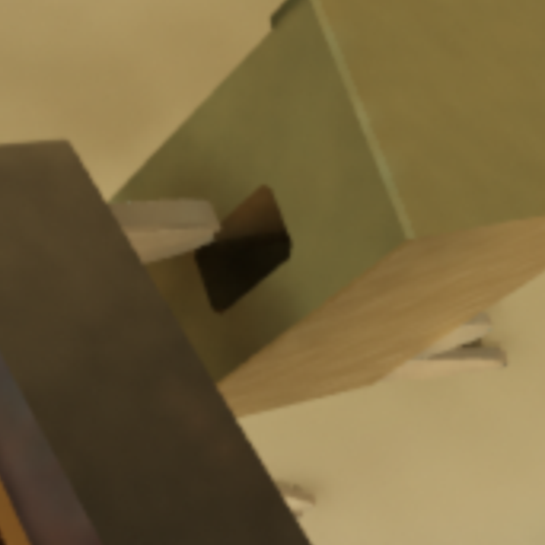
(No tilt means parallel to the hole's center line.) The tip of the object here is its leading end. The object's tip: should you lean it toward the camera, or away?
toward
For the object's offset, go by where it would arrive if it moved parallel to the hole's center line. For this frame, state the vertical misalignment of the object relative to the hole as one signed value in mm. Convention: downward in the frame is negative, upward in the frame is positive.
+2.8 mm
